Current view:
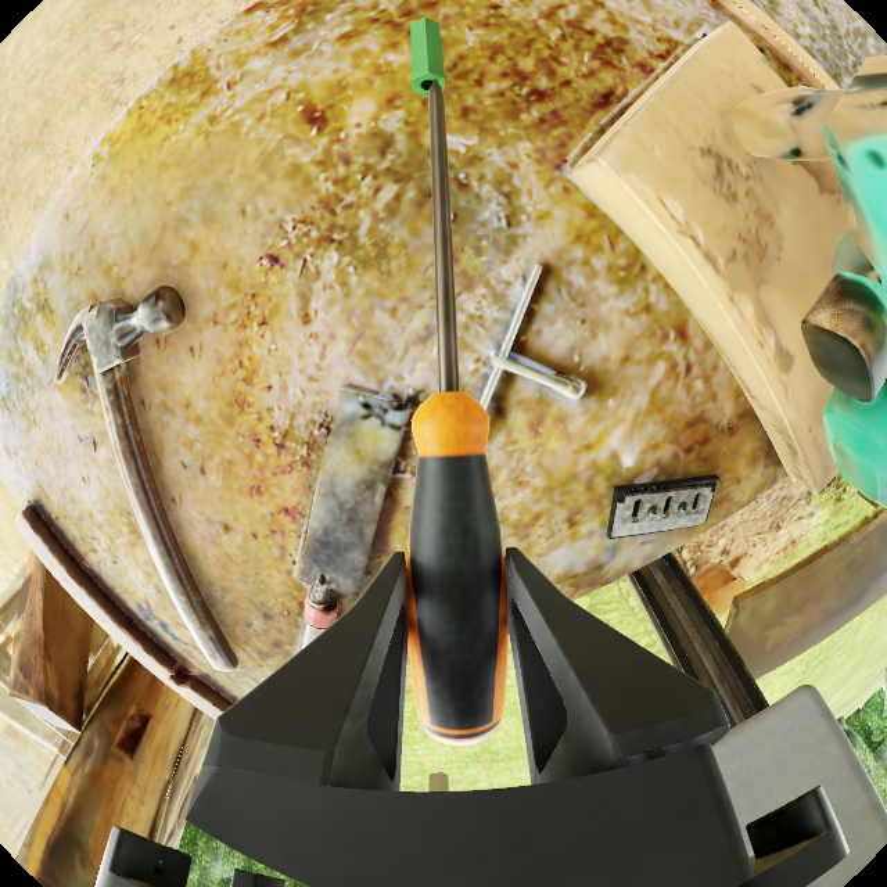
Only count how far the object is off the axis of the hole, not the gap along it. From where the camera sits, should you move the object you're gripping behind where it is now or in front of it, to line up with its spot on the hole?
Behind

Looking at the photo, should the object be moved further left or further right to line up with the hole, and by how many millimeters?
Further left, 3 mm

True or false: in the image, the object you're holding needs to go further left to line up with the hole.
True
